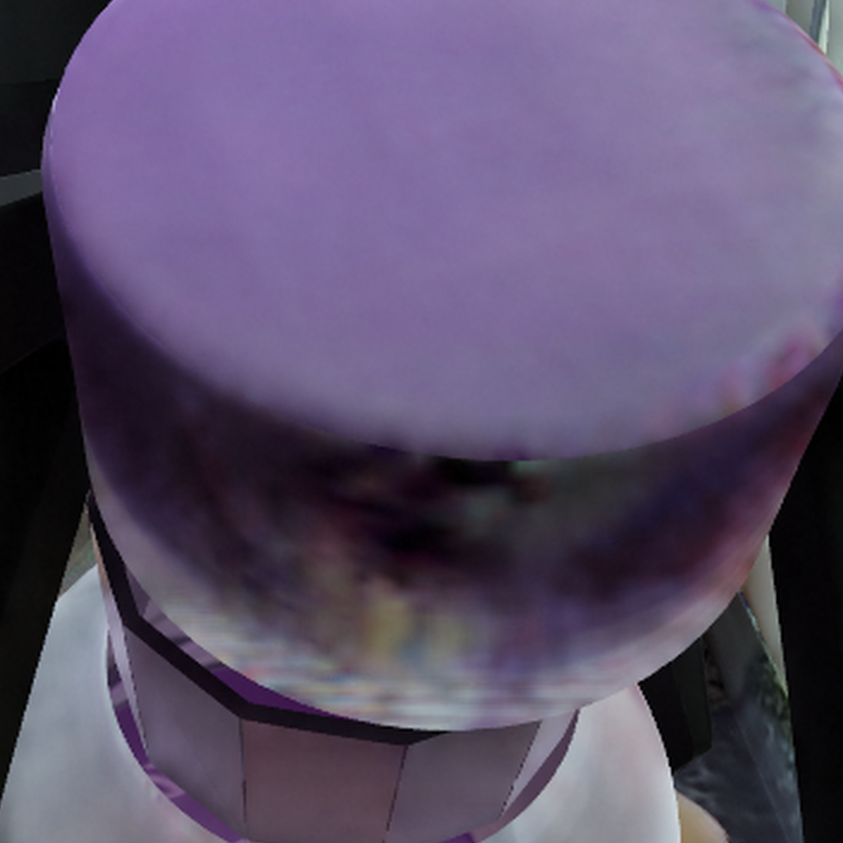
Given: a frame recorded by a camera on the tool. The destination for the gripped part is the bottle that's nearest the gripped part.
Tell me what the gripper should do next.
Swing the gripped part's back end 7 degrees farther from the camera, pivoting on its leading end. Shift the gripped part 4.2 mm left. Then slide it straight on.
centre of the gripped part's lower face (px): (437,402)
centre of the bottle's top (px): (366,498)
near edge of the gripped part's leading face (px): (398,730)
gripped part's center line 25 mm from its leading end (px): (473,133)
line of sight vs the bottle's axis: 37 degrees
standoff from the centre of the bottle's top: 12.3 mm
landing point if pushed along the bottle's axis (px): (419,506)
